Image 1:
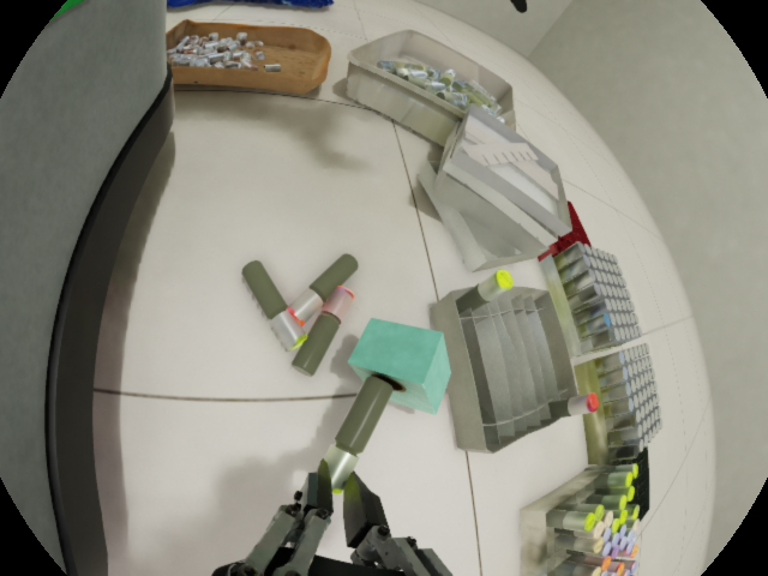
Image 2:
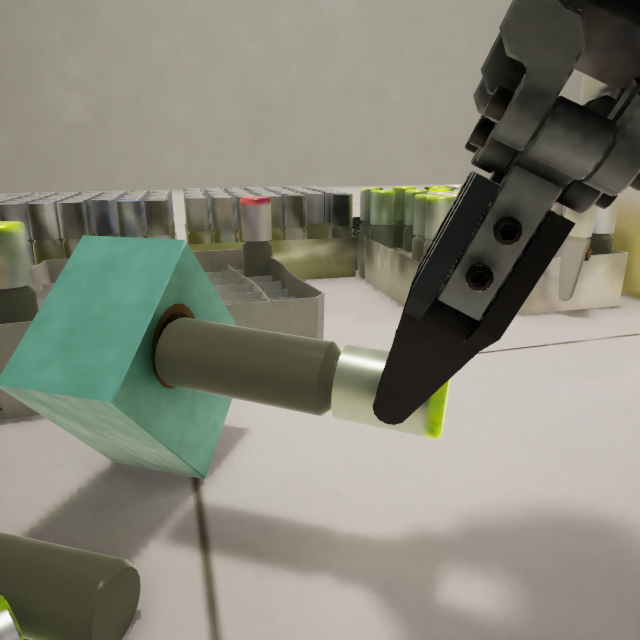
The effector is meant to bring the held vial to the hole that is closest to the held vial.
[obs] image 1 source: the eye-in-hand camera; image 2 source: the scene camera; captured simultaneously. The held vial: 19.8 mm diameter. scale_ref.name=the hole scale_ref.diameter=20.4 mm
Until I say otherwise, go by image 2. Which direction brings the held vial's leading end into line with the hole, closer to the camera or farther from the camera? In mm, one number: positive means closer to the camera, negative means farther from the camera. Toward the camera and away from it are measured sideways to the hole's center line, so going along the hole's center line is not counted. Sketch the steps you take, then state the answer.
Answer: Image 2: leading end at (172, 350), hole at (176, 345)
Image 1: leading end at (380, 382), hole at (388, 383)
Let g be the gap along the axis, d the offset away from image 2's camera, and s the offset downward in image 2
s ≈ 1.4 mm
In image 2 it looks -0.8 mm out along the axis: 0.85 g + 0.52 d = -0.8
In image 1 it looks -4.9 mm across the axis (right is positive): 0.77 d - 0.64 s = -4.9
Solving: g = 2.2 mm, d = -5.2 mm
Answer: -5.2
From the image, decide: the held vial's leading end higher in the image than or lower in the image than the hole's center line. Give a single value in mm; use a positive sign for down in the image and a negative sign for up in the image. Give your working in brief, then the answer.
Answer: Leading end at (172, 350), hole at (176, 345)
Gap along the axis ≈ 2.2 mm
Pushed straight in, it lands at (166, 349)
Its miss has a component of 4.9 px down in the image
Scale that way ≈ 3.41 px/mm
Offset = 4.9 / 3.41 = 1.4 mm
Answer: 1.4
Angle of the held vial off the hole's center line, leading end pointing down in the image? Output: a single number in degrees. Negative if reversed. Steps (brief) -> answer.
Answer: Leading end at (172, 350)
50 mm back along its center line: (339, 380)
If it were straight, that would be at (340, 369)
The difference has a component of 11.6 px down in the image
At about 3.83 px/mm, that's 11.6 / 3.83 = 3.0 mm
Its tail end leans asin(3.0 / 50) = 3° that way, so its leading end points up in the image
Answer: -3
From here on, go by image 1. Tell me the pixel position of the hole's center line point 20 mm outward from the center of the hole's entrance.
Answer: (376, 409)
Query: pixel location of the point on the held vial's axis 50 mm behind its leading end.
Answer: (346, 450)
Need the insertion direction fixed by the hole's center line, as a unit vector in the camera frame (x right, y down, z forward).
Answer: [0.40, -0.74, 0.54]
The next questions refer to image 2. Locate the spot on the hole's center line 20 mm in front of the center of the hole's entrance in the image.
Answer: (237, 352)
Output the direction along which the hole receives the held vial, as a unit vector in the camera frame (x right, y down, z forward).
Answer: [-0.95, -0.08, 0.29]
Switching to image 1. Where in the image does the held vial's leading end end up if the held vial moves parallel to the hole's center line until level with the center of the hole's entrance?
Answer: (382, 379)
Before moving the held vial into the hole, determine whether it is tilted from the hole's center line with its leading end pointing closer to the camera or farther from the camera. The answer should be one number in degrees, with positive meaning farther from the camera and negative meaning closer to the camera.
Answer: -3
